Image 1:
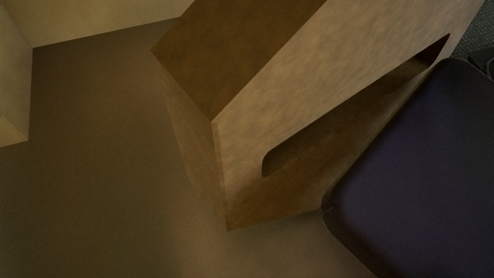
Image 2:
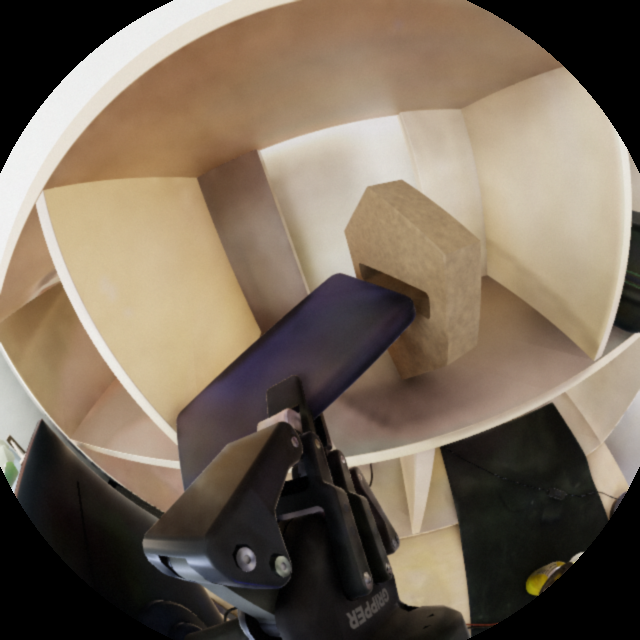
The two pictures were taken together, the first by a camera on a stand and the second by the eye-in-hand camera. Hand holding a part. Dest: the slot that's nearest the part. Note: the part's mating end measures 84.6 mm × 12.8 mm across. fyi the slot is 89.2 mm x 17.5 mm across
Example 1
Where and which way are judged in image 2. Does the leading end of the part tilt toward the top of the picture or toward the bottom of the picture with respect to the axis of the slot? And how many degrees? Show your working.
Leading end at (373, 287)
50 mm back along its center line: (319, 336)
If it were straight, that would be at (305, 315)
The difference has a component of 24.6 px toward the bottom of the picture
At about 1.56 px/mm, that's 24.6 / 1.56 = 15.8 mm
Its back end leans asin(15.8 / 50) = 18° that way, so its leading end points toward the top of the picture
Final answer: Up, 18°
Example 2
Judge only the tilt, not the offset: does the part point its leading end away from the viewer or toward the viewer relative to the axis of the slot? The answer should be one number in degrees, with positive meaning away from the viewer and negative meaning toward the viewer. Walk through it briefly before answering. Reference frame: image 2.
If it were straight, the part would be seen about 68° from end-on
It's seen about 66° from end-on
Its back end leans 68 - 66 = 2° toward the viewer, so its leading end points away from the viewer
Final answer: 2
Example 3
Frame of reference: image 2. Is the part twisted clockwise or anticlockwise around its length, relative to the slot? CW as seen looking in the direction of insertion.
Clockwise
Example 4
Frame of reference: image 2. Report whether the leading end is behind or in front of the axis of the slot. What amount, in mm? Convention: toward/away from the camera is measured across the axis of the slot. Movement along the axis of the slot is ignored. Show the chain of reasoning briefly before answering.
Image 2: leading end at (373, 287), slot at (388, 284)
Image 1: leading end at (387, 120), slot at (363, 100)
Let g be the gap along the axis, d the offset away from image 2's camera, and s the offset downward in image 2
s ≈ -2.6 mm
In image 2 it looks 10.3 mm out along the axis: 0.9 g + 0.43 d = 10.3
In image 1 it looks -0.2 mm across the axis (down is positive): 0.97 d + 0.22 s = -0.2
Solving: g = 11.3 mm, d = 0.4 mm
Final answer: Behind, 0.4 mm
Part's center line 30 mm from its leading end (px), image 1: (461, 184)
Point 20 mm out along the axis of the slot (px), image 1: (409, 139)
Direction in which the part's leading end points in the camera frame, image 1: [-0.72, -0.68, 0.15]
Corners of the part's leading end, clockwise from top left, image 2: (338, 270), (413, 296), (417, 310), (344, 281)
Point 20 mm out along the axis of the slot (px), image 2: (363, 295)
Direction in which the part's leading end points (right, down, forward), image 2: [0.73, -0.66, 0.17]
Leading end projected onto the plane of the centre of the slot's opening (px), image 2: (386, 281)
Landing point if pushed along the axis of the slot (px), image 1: (361, 98)
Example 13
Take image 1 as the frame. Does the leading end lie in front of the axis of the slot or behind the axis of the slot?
In front
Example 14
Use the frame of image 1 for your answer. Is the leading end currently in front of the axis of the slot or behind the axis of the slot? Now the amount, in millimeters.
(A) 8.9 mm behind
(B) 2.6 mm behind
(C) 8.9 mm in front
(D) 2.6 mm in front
D
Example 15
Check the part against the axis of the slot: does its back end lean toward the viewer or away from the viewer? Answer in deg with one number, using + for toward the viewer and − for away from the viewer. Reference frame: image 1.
-19
